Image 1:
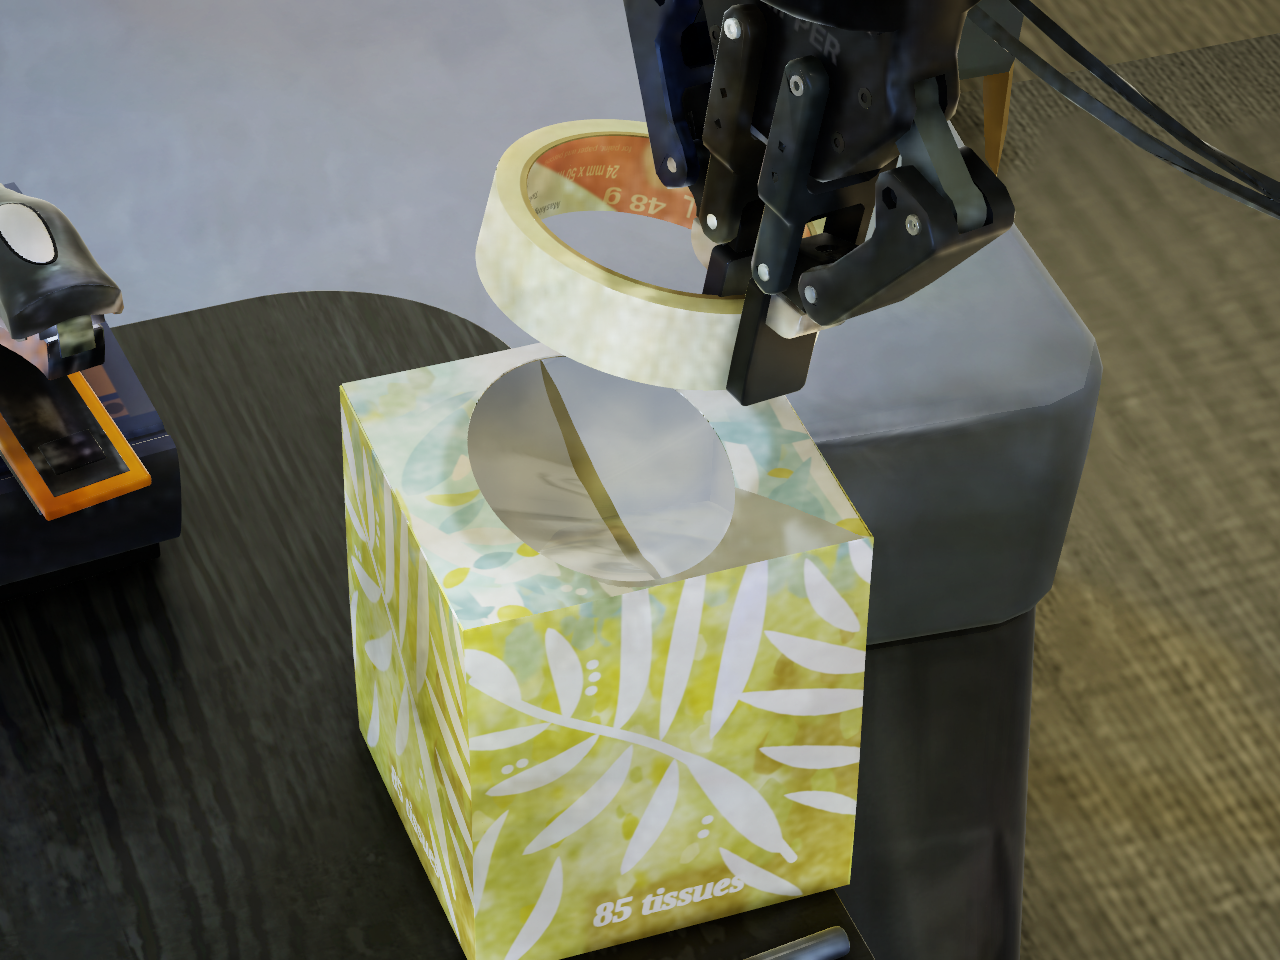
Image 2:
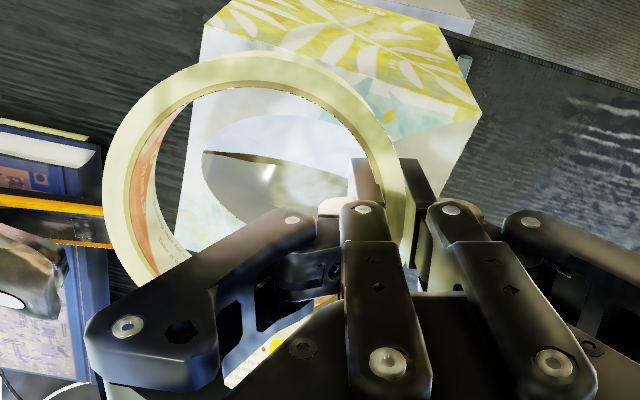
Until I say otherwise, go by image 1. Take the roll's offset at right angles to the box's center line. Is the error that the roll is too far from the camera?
Yes

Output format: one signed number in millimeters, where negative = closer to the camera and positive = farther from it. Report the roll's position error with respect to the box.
23.6

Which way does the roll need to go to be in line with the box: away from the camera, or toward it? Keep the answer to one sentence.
It needs to go toward the camera.

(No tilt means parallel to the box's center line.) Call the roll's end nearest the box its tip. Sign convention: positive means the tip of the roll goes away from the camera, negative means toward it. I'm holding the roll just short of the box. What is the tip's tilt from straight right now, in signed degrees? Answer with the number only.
-4

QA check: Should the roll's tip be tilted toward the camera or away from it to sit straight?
The tip should be tilted 4° away from the camera.

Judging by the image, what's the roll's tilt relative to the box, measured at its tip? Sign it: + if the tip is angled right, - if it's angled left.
-14°

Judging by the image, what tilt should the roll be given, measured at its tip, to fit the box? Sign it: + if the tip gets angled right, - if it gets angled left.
14°

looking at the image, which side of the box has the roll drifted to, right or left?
right
